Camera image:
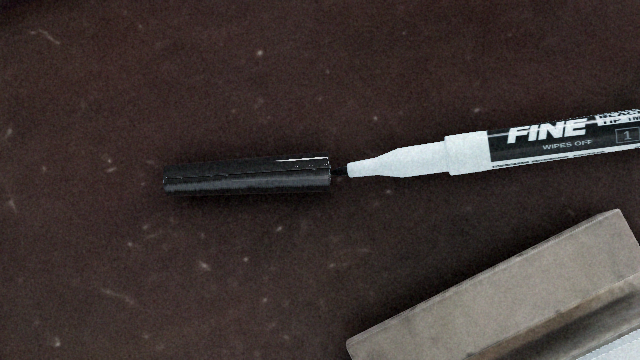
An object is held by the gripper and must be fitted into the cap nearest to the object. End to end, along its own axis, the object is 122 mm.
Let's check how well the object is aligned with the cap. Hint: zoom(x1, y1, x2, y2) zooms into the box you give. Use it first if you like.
zoom(300, 100, 430, 230)
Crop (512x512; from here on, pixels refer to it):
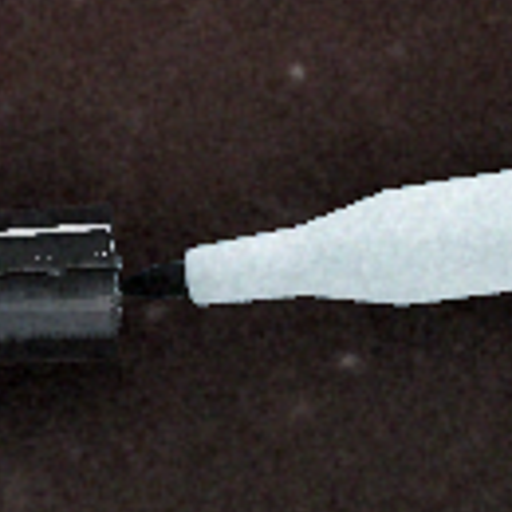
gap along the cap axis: 0.1 mm
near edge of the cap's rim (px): (117, 280)
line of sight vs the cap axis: 90 degrees
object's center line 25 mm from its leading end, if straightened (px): (466, 267)
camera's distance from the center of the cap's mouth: 23.5 cm
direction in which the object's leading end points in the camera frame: [-0.97, 0.14, 0.18]
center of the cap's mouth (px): (117, 280)
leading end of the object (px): (119, 287)
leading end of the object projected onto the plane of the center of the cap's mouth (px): (117, 287)
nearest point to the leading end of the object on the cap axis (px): (118, 280)
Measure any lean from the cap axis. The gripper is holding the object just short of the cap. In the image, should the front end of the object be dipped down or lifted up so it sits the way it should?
up
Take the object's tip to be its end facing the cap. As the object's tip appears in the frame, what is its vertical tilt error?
Tip tilted down
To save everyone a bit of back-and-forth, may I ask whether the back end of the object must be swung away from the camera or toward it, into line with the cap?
Away
